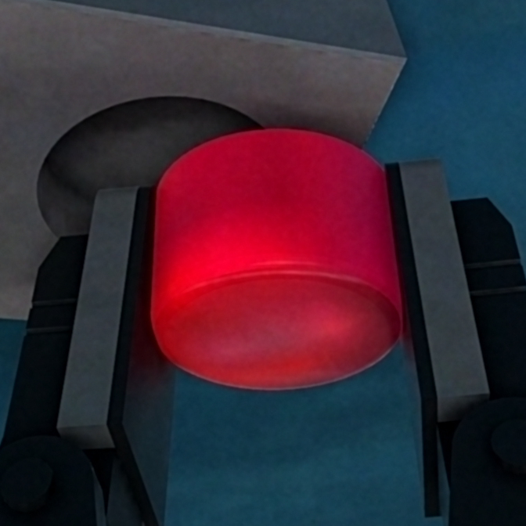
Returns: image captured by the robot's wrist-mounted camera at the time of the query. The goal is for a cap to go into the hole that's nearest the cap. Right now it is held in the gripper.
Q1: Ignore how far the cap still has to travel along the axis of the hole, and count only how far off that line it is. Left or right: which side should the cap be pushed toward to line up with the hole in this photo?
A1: left
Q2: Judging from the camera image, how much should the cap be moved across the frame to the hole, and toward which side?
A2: 13.6 mm toward the left
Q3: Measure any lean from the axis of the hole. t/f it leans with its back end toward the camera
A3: false
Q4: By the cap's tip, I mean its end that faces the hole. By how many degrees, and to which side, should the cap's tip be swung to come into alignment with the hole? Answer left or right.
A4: 7 degrees, left
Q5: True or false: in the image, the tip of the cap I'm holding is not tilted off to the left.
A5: True
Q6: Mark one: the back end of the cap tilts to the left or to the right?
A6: left
